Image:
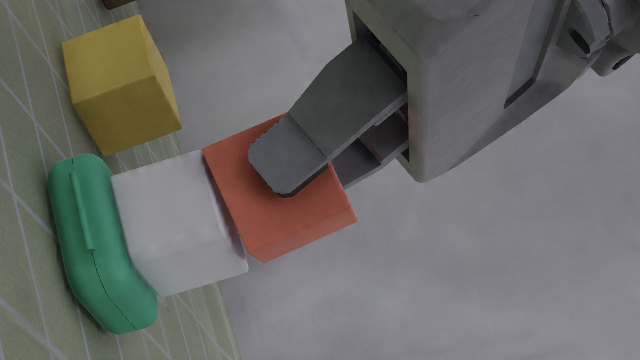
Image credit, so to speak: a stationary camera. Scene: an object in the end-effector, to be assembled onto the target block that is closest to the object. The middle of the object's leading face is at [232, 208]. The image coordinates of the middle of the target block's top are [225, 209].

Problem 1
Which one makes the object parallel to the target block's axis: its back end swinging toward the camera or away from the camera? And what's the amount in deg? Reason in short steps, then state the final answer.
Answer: If it were straight, the object would be seen about 84° from end-on
It's seen about 86° from end-on
Its back end leans 86 - 84 = 2° away from the camera, so its leading end points toward the camera
Answer: Toward, 2°

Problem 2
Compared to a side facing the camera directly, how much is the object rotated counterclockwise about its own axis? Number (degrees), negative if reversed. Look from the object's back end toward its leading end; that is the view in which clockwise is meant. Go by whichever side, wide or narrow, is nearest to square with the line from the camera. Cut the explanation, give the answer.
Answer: -11

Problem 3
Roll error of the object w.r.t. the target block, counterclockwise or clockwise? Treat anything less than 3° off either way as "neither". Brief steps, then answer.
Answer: Across its leading end, its midline runs from [209, 158] to [255, 259]
Matched to the target block, that would run from [213, 164] to [252, 255]
So it's rolled about 18° counterclockwise
Answer: Counterclockwise

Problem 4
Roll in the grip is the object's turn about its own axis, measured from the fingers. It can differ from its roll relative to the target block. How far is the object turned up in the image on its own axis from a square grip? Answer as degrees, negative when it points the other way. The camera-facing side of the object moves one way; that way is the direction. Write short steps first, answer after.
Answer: Across its leading end, its midline runs from [209, 158] to [255, 259]
Square in the fingers, that would run from [209, 158] to [255, 259]
So it's rolled about 0°
Answer: 0

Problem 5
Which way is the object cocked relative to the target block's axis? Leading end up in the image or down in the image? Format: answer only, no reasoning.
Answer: Down

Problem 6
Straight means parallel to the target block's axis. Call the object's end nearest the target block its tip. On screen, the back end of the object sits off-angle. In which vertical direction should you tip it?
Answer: Down

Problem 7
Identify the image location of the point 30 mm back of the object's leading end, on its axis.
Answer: [319, 167]

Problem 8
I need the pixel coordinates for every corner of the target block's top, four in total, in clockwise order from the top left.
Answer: [198, 142], [226, 189], [252, 275], [225, 232]

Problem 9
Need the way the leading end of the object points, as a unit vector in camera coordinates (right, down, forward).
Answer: [-0.90, 0.43, 0.00]

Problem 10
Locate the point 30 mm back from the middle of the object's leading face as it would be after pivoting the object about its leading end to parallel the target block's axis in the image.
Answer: [322, 175]

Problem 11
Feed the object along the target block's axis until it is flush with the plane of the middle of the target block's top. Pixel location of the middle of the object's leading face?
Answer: [226, 210]

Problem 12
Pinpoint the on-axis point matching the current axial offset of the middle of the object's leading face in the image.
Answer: [231, 207]
